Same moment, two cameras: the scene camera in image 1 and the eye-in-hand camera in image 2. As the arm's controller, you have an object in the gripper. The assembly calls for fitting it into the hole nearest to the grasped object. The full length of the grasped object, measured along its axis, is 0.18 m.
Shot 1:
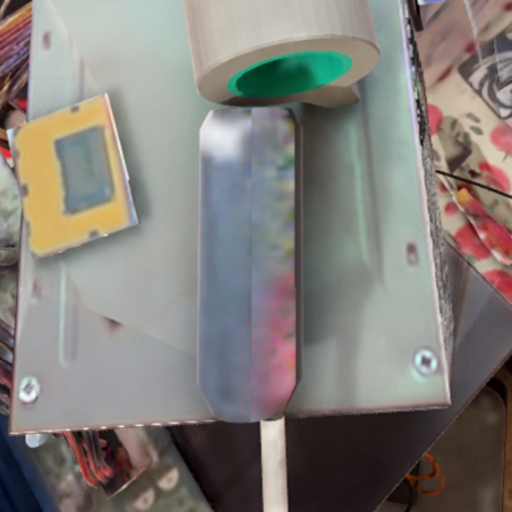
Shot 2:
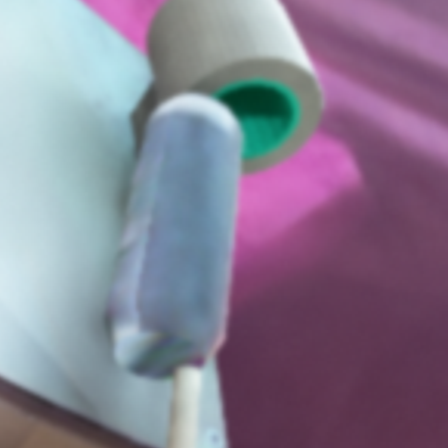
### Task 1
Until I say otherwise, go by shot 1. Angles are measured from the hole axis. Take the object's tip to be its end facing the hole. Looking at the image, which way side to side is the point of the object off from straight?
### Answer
Right
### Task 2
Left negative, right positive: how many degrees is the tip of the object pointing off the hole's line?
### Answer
9°
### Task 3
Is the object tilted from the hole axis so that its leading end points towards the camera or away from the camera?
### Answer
Towards
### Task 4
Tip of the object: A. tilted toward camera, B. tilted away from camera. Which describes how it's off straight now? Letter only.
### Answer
A
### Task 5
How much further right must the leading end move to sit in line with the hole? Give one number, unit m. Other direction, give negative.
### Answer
+0.0092
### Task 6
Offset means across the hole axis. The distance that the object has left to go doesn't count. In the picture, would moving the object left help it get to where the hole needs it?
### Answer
No
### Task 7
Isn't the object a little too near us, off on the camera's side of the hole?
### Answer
No
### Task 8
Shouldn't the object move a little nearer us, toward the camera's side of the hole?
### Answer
Yes
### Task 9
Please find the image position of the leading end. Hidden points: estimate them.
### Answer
(251, 105)
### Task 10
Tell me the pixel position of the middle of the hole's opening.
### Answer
(290, 76)
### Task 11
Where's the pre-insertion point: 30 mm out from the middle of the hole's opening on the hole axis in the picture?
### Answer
(318, 219)
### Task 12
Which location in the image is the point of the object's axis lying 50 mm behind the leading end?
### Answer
(254, 341)
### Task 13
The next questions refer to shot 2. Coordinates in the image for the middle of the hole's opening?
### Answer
(247, 121)
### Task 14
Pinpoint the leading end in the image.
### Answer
(195, 122)
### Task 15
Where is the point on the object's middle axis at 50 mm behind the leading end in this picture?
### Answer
(174, 298)
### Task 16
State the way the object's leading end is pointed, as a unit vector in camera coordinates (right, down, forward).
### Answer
[0.14, -0.64, 0.76]
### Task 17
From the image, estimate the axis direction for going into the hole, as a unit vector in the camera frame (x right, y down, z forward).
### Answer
[-0.13, -0.67, 0.74]
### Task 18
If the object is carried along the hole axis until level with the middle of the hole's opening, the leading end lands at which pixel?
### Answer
(194, 116)
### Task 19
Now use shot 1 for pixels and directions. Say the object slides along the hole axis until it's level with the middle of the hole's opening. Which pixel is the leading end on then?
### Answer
(250, 98)
